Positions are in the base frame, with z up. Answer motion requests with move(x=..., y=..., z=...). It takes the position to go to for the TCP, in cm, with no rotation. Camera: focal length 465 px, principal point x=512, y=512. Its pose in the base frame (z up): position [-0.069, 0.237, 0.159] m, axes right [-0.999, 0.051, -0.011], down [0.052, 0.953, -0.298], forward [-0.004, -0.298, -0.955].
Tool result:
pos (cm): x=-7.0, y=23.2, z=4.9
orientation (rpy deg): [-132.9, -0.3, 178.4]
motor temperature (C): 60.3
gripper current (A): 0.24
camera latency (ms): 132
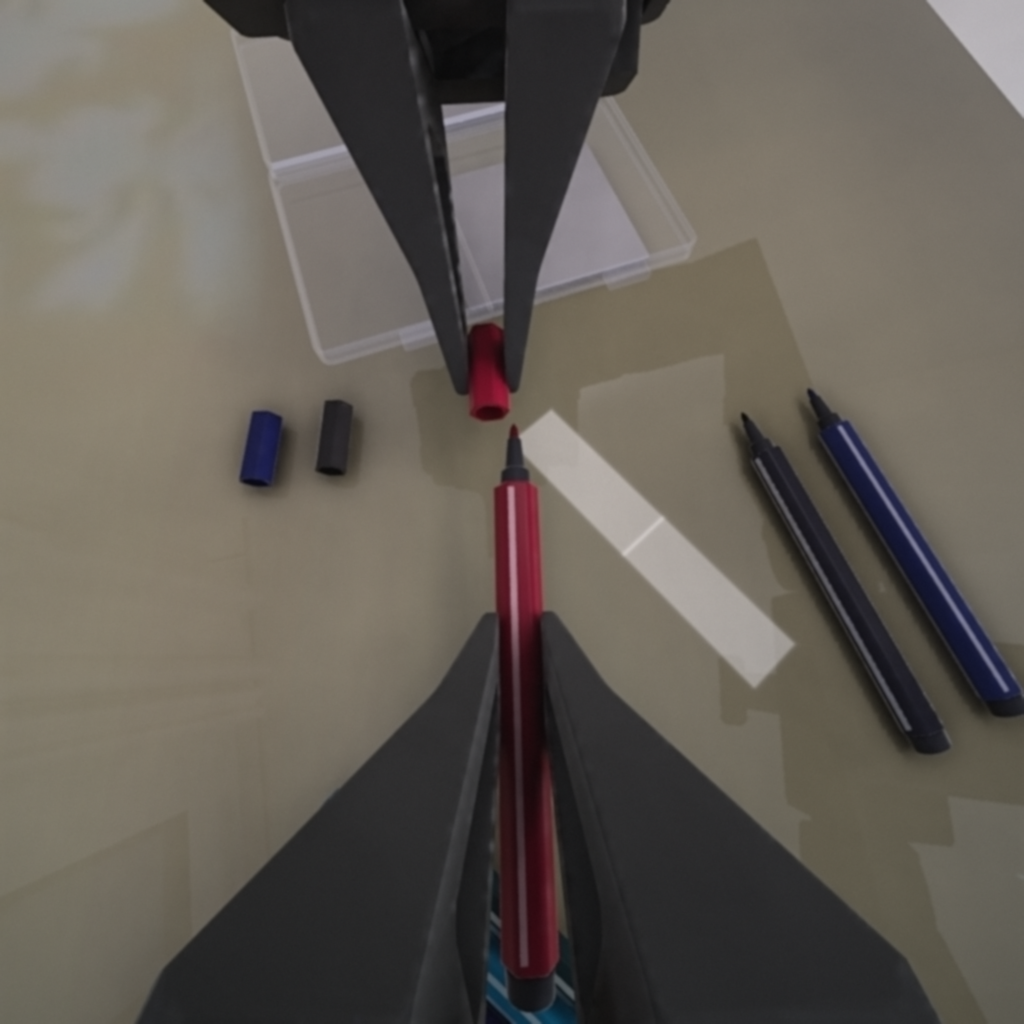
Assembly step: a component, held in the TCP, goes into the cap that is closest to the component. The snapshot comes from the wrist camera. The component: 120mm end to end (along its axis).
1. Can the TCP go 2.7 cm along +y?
move(x=-7.0, y=25.9, z=4.9)
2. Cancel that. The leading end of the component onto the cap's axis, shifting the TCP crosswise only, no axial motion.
move(x=-6.4, y=23.2, z=4.1)
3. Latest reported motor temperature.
60.3 C
